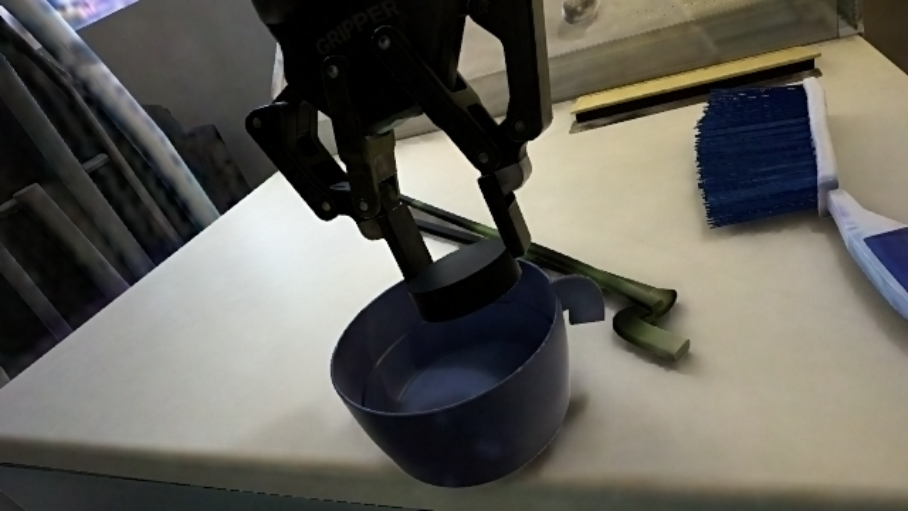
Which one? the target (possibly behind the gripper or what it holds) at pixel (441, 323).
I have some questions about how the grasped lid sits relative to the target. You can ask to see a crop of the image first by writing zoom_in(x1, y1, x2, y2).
zoom_in(260, 30, 740, 510)
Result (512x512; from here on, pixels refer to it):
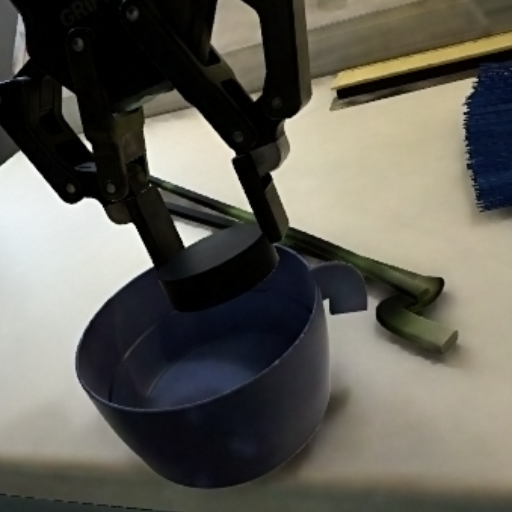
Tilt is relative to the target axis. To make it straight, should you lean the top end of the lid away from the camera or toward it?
toward
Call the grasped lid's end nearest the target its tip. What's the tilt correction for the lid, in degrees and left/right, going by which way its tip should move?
4° left
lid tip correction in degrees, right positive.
-4
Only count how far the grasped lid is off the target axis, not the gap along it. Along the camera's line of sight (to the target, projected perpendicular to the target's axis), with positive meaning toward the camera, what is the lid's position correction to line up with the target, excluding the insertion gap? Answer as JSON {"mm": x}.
{"mm": 3.1}
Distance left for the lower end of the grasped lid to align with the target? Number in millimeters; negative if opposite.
17.2
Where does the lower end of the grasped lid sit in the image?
[224, 280]
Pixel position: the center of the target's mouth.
[193, 313]
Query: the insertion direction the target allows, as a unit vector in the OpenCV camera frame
[0.32, 0.82, 0.47]
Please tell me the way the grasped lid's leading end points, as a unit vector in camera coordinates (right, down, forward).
[0.42, 0.87, 0.24]
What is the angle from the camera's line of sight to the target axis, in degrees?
56 deg
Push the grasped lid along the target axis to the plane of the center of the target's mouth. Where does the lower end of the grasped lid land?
[229, 294]
